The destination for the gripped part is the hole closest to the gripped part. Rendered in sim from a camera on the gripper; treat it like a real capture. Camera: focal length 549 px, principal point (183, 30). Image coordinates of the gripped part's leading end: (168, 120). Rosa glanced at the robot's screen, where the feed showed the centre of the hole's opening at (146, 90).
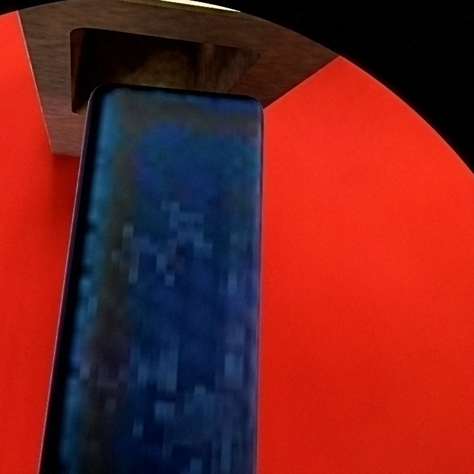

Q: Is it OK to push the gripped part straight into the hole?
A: No. Twist the gripped part 5.2° clockwise, as seen from its back end. Move the gripped part 6.0 mm left and 3.1 mm closer to the camera. Then slide it straight in.
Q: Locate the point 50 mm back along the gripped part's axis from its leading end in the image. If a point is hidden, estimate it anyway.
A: (149, 348)
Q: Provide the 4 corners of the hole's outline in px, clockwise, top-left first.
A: (69, 24), (267, 51), (190, 127), (71, 113)
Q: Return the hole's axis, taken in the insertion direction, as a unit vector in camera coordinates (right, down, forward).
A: [0.07, -0.93, 0.37]
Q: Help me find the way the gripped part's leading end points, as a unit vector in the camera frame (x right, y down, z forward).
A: [0.07, -0.93, 0.35]
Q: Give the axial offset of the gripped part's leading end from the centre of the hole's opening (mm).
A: 6.5 mm
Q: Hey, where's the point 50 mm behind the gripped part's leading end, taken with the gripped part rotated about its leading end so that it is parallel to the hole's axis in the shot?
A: (148, 349)
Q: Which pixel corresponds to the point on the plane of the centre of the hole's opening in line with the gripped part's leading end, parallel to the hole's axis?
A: (170, 95)
